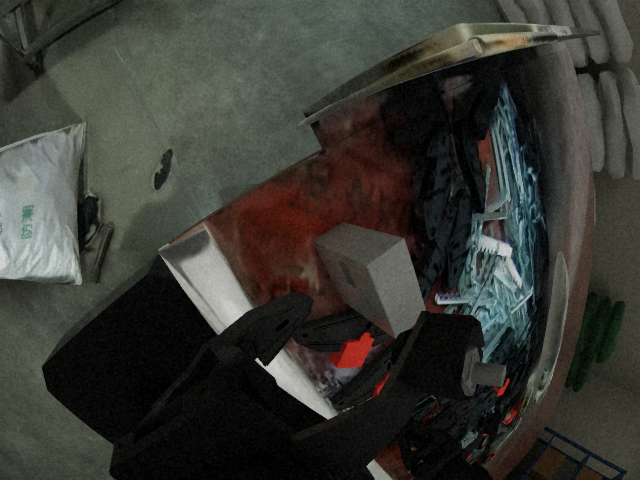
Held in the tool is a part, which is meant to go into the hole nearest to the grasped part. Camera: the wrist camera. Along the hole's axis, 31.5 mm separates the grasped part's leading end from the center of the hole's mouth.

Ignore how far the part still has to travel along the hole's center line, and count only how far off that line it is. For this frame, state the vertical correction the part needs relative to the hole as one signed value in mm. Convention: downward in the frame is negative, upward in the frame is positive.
-1.7 mm

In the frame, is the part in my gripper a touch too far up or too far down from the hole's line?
up

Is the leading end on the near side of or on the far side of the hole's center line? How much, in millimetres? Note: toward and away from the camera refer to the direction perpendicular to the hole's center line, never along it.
Can't tell exactly from this view: somewhere between 1.0 mm to the near side and 10.0 mm to the far side. I'd look again from closer, or from another side.

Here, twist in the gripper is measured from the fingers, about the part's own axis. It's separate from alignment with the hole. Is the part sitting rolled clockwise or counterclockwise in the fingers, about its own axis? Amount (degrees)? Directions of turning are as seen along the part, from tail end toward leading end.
21 degrees clockwise

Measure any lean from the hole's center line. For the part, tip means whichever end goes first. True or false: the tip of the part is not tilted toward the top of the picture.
False

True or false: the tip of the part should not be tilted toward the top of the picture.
True

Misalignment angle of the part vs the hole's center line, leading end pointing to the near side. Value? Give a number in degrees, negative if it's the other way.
-8

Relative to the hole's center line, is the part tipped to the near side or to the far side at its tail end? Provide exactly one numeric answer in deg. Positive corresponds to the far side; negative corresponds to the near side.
-8

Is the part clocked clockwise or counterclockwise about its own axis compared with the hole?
clockwise
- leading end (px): [308, 296]
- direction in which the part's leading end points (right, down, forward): [0.71, -0.57, 0.42]
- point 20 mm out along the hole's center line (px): [324, 288]
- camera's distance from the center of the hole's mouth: 20.6 cm
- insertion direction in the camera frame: [0.81, -0.51, 0.28]
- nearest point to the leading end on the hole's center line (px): [311, 297]
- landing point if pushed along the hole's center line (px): [343, 272]
